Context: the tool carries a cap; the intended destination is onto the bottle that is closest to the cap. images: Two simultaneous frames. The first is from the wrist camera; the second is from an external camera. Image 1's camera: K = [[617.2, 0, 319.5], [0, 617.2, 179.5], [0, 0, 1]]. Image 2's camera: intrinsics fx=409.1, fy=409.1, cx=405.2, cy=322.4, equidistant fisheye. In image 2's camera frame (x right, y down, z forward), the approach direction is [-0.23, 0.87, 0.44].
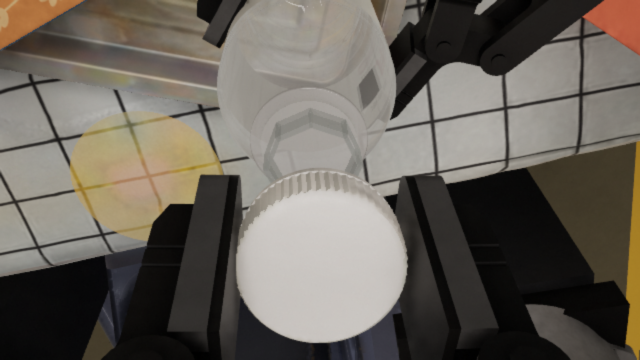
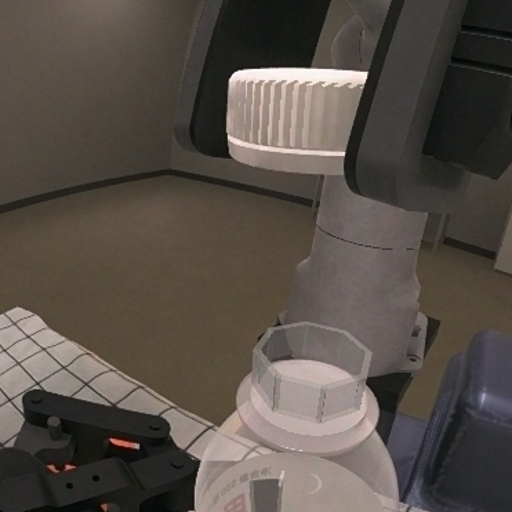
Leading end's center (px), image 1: [318, 241]
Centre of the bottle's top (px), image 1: [313, 167]
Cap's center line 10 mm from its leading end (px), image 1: [321, 266]
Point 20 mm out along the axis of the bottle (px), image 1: [315, 212]
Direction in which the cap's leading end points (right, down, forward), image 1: [-0.05, -0.35, 0.94]
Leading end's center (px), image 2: [325, 149]
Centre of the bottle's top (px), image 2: [313, 351]
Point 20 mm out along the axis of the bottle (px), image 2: [328, 257]
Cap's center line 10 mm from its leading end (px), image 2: [330, 85]
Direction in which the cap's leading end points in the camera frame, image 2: [-0.14, 0.80, 0.58]
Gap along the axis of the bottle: 39.1 mm
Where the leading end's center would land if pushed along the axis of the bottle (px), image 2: [292, 363]
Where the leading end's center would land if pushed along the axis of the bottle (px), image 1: [313, 143]
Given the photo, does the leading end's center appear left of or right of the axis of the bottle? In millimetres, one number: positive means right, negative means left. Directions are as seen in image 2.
-3.8
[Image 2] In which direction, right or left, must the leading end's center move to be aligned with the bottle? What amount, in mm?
Right, 3.8 mm
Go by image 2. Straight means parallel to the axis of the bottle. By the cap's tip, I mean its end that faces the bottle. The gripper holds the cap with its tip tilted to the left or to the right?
The tip is tilted to the right.
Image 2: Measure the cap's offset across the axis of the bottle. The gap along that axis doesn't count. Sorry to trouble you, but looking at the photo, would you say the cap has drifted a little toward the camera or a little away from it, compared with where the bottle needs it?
toward
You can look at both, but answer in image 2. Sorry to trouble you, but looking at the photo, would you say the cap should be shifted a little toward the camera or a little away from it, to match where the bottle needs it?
away
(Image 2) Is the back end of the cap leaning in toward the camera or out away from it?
toward
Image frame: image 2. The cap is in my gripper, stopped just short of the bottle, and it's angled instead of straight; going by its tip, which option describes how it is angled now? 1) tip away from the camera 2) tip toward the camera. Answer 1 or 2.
1
